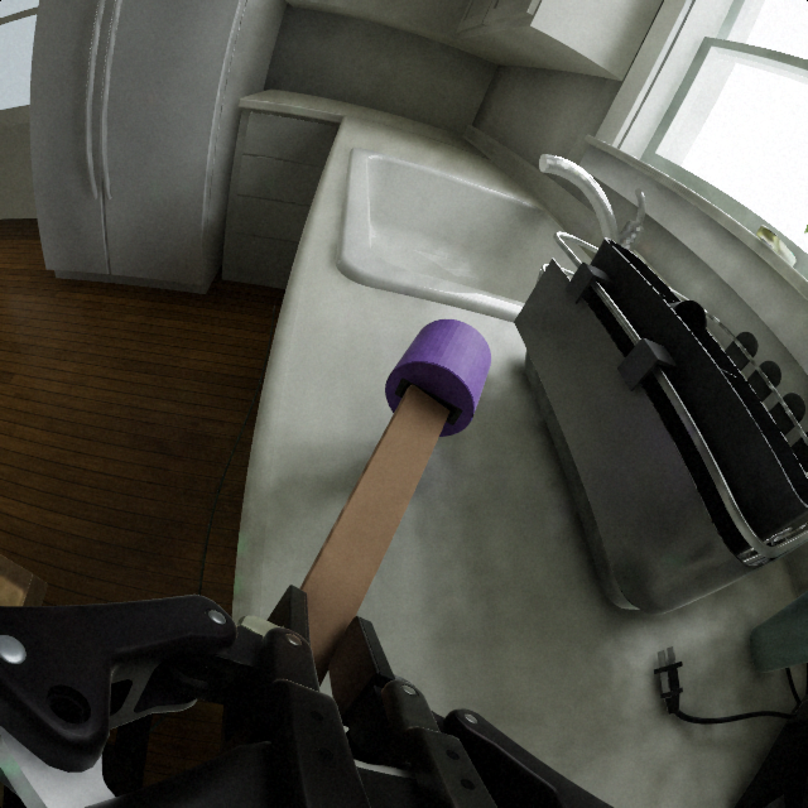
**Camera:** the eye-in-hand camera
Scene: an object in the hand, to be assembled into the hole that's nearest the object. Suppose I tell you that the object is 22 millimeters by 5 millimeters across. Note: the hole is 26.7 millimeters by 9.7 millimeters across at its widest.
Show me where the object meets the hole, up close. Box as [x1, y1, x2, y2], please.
[330, 350, 530, 550]
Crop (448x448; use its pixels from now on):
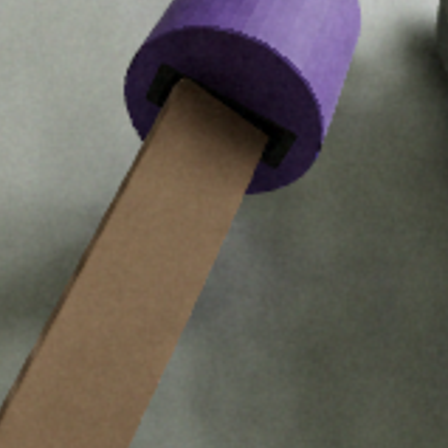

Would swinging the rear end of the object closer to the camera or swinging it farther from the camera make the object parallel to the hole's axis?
closer

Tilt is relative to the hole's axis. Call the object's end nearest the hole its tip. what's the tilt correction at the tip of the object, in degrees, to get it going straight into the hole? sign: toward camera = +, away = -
-13°

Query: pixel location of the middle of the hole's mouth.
[220, 116]

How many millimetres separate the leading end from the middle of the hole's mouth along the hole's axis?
1.4 mm

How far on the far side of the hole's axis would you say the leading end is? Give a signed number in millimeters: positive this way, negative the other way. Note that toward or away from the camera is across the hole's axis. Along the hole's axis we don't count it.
-2.8

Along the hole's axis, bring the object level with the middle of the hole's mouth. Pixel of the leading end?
[224, 107]

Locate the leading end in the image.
[222, 111]

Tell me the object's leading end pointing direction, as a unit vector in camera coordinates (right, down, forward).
[0.39, -0.74, 0.55]

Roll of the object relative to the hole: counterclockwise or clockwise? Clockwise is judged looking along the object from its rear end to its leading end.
clockwise

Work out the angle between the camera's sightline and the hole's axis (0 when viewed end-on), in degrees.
42

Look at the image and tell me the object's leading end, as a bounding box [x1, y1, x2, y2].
[173, 75, 270, 145]
